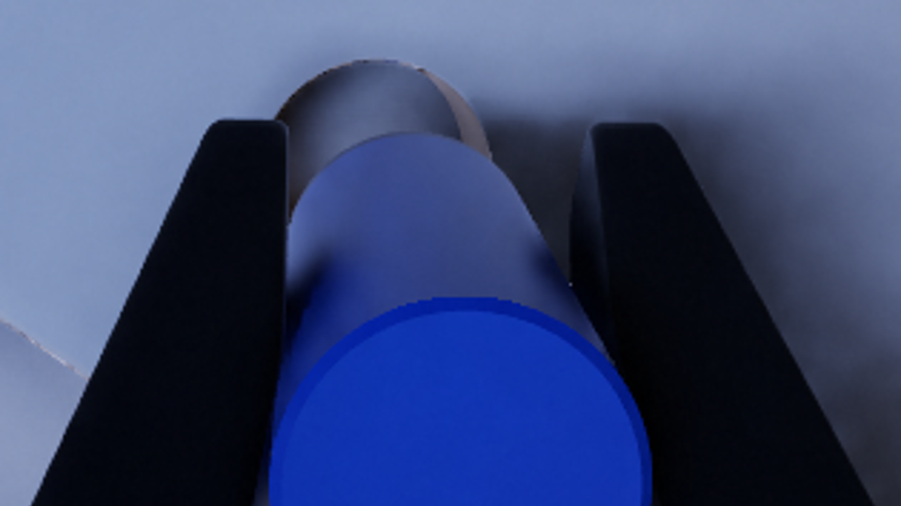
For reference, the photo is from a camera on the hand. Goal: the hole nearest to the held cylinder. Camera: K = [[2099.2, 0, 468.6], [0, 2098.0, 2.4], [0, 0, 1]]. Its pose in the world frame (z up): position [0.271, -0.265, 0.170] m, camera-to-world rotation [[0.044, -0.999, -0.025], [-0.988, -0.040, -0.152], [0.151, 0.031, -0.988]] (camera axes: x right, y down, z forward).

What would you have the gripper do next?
Swing the held cylinder's rear end 5° right and 3° toward the top of the picture, pivoting on its leading end. Move the held cylinder 0.7 mm left and 3.3 mm toward the top of the picture. Then slide it straight in.

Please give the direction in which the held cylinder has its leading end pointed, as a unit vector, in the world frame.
[0.05, -0.08, -1.00]

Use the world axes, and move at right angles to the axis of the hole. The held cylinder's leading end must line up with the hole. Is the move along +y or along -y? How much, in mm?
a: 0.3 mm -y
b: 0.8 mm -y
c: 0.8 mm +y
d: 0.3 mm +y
c

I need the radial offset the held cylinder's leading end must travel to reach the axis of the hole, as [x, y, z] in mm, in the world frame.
[3.3, 0.8, 0.0]

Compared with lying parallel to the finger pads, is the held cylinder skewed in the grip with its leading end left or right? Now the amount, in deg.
0°

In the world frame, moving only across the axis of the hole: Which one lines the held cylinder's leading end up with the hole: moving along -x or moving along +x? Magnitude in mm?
+x, 3.3 mm

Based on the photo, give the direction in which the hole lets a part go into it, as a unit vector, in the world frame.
[0.00, 0.00, -1.00]

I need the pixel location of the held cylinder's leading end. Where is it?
(409, 252)

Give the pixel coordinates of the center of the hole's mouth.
(375, 177)

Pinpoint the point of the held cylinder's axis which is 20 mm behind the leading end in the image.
(424, 322)

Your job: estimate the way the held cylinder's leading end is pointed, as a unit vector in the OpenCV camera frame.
[-0.07, -0.08, 0.99]

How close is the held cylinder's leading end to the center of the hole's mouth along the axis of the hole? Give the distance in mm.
Hard to tell when looking along the axis: about 10 to 27 mm. A look from the side would settle it.

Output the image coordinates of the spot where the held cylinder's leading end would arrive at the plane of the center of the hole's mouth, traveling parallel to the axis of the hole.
(385, 222)
